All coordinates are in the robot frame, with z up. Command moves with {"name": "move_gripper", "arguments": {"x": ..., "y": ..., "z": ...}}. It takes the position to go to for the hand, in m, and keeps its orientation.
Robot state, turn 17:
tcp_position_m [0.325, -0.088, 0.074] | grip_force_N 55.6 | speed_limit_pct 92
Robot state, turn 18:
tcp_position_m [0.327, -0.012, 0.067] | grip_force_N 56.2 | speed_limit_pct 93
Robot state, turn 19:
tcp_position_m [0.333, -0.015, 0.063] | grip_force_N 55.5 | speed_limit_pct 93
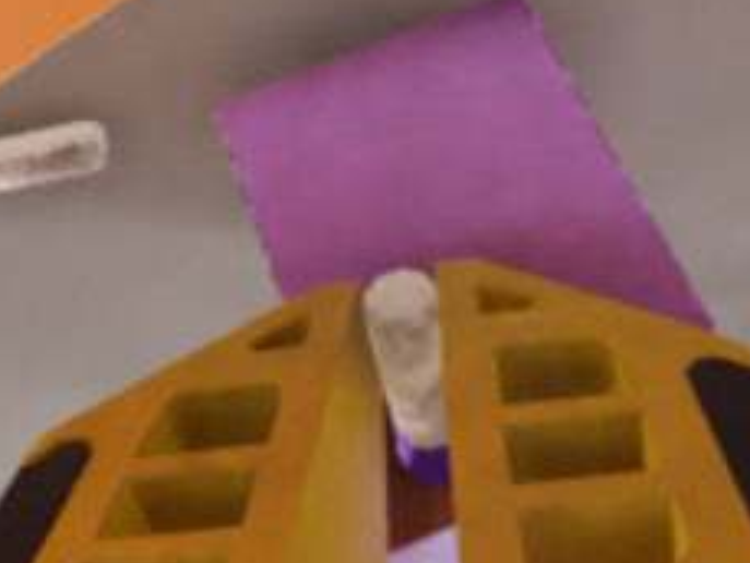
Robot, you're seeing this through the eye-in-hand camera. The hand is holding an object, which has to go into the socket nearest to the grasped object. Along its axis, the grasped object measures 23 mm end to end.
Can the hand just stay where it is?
{"name": "move_gripper", "arguments": {"x": 0.333, "y": -0.015, "z": 0.063}}
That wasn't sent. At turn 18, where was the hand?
[0.327, -0.012, 0.067]
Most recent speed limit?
93%
